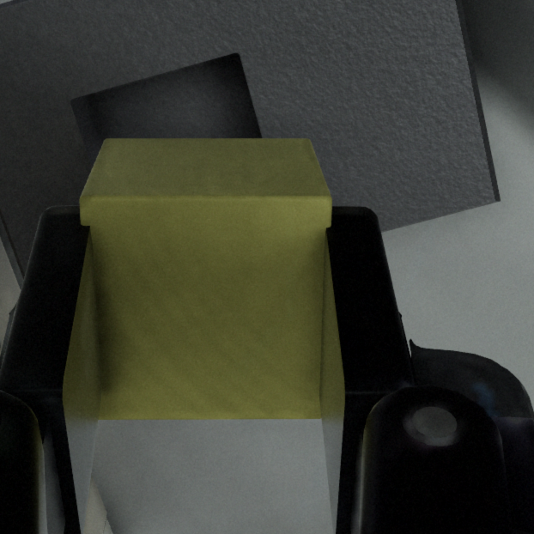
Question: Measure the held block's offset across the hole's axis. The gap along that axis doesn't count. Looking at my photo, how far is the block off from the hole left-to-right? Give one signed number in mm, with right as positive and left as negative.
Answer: +6.2 mm
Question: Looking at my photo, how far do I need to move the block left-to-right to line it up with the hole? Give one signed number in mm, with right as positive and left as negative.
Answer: -6.2 mm
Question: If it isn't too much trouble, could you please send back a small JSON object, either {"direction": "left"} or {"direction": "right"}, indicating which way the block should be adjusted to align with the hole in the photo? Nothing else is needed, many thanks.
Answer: {"direction": "left"}
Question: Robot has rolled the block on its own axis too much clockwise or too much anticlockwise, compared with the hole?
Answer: clockwise
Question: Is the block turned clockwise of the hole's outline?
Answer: Yes.
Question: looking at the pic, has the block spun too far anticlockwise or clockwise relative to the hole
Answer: clockwise
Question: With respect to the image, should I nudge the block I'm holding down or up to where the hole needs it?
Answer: up
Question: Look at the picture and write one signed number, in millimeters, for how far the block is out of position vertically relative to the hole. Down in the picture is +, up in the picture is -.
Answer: +2.5 mm
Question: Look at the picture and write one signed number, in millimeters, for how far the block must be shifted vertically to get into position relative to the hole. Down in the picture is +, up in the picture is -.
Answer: -2.5 mm
